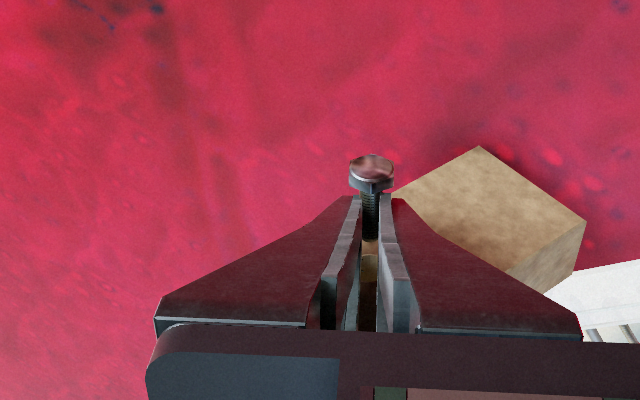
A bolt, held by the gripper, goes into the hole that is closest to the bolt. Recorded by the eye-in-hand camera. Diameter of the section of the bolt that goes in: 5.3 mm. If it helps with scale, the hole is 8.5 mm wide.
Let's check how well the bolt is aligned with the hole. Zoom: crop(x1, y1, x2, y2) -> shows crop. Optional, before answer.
crop(270, 110, 470, 310)
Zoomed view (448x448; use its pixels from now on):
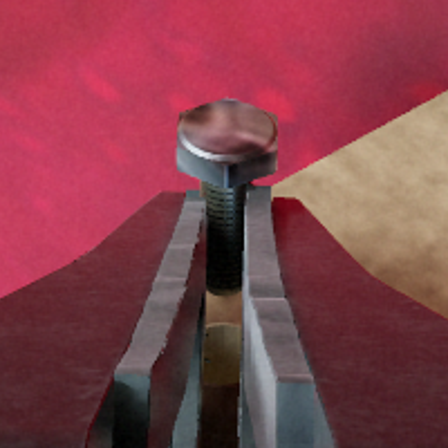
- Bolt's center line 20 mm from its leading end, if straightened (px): (224, 139)
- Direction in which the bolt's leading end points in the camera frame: [0.02, 0.78, 0.63]
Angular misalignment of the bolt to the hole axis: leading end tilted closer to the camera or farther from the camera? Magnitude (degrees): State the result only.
Closer, 4°
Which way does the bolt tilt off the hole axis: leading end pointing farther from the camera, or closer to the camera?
Closer
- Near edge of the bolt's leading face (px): (223, 300)
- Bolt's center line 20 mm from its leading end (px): (227, 129)
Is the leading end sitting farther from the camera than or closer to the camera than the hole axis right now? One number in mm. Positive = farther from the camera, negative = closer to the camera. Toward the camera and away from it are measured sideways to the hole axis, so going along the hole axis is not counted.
+3
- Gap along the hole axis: 8 mm
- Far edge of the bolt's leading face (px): (224, 266)
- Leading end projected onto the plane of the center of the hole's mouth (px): (223, 336)
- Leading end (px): (223, 283)
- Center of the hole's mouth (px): (223, 354)
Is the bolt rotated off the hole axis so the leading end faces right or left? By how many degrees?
Left, 1°
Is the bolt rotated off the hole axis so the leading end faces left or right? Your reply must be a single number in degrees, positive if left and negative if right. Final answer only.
+1
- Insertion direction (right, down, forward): [0.04, 0.72, 0.69]
